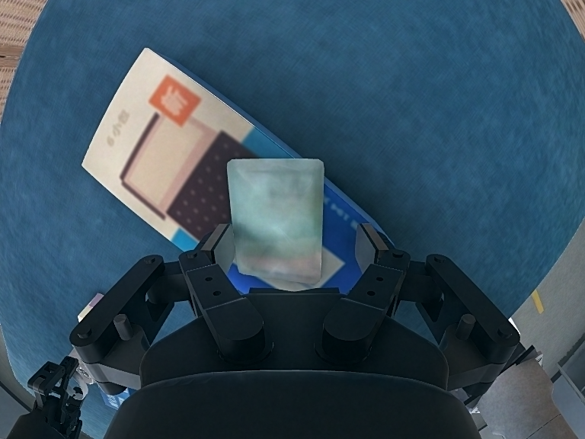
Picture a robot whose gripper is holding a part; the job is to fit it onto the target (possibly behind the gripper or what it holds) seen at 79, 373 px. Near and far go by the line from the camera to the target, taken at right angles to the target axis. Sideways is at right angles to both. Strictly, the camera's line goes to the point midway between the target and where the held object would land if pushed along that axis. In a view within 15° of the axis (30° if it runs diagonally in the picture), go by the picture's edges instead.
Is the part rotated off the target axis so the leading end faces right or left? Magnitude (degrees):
11° right
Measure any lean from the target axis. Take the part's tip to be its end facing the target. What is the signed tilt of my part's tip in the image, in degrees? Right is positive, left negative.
11°
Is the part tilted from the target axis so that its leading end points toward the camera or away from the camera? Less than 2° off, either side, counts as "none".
Away
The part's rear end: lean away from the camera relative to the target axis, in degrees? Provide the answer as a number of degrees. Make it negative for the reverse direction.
-9
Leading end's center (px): [73, 379]
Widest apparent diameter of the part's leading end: 40 px
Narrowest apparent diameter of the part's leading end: 15 px
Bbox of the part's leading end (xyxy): [59, 362, 88, 394]
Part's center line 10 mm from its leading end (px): [69, 382]
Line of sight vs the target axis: 69°
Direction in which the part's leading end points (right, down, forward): [0.01, -0.12, 0.99]
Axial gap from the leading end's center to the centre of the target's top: 14.8 mm
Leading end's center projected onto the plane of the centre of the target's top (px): [77, 372]
